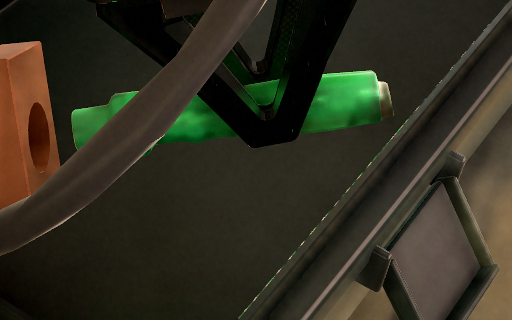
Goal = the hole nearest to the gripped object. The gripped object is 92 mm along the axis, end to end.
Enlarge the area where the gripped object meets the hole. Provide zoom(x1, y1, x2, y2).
zoom(0, 20, 260, 280)
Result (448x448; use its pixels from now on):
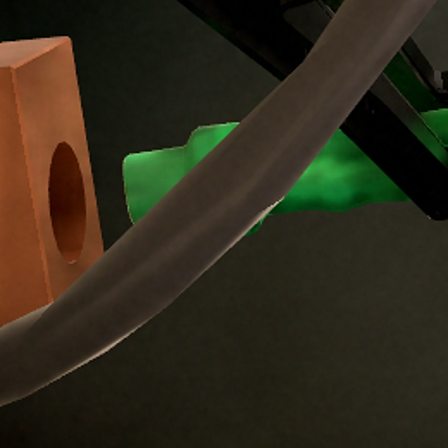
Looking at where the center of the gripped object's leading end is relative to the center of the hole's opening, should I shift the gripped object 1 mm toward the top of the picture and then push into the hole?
No. That move goes the wrong way. Tilt the gripped object's rear end 2 degrees toward the bottom of the picture and 10 degrees nearer to the camera, pivoting on its leading end. Move the gripped object 1 mm toward the bottom of the picture. Then guide it straight in.
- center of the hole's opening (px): (67, 202)
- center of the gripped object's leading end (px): (128, 191)
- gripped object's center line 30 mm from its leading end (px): (306, 169)
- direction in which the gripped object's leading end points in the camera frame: [-0.99, 0.13, -0.01]
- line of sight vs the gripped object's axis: 83 degrees
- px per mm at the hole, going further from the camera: 1.9
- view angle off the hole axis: 71 degrees
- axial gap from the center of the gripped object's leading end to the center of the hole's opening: 11 mm
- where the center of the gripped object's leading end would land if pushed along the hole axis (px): (67, 197)
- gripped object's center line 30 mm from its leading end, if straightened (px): (303, 176)
